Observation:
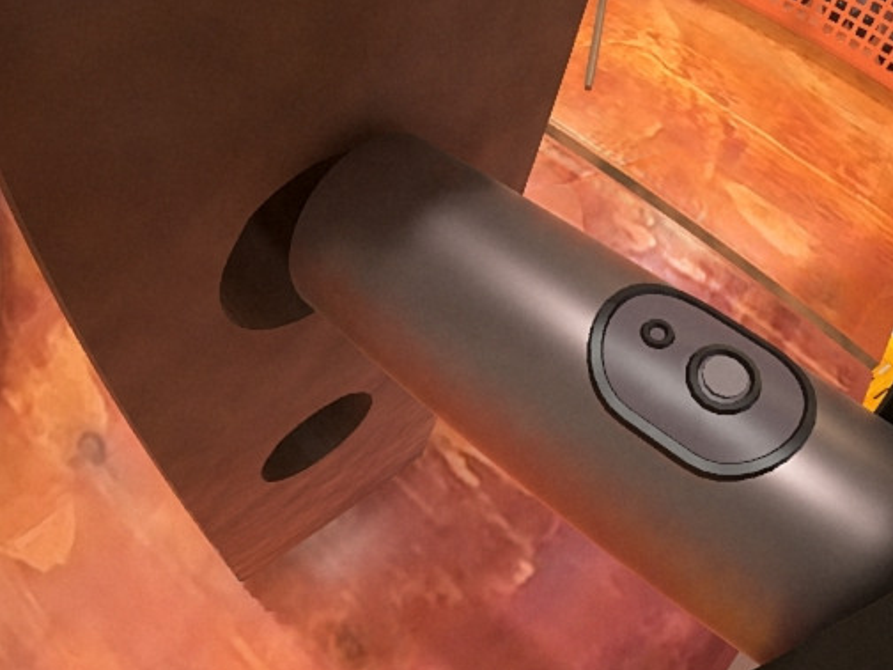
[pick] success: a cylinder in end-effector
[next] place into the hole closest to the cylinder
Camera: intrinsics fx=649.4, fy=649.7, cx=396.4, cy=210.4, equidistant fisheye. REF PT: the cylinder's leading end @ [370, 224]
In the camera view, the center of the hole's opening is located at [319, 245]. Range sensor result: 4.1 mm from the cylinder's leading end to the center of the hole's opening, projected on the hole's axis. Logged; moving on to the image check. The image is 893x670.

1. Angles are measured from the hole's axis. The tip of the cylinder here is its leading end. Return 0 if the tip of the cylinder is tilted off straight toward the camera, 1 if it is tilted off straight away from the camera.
1
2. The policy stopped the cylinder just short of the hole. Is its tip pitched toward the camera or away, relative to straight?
Its tip is pitched away from the camera.
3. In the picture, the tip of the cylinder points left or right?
left
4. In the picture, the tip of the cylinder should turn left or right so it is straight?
right
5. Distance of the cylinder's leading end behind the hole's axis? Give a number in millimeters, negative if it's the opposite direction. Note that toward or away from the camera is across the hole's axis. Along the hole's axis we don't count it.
-2.7
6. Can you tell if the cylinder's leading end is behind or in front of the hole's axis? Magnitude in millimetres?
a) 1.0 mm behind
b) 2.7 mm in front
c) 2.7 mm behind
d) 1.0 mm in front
b
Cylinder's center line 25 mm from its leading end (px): [547, 351]
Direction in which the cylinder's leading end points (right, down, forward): [-0.68, -0.46, 0.57]
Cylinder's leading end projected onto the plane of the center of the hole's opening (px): [348, 202]
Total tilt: 11°
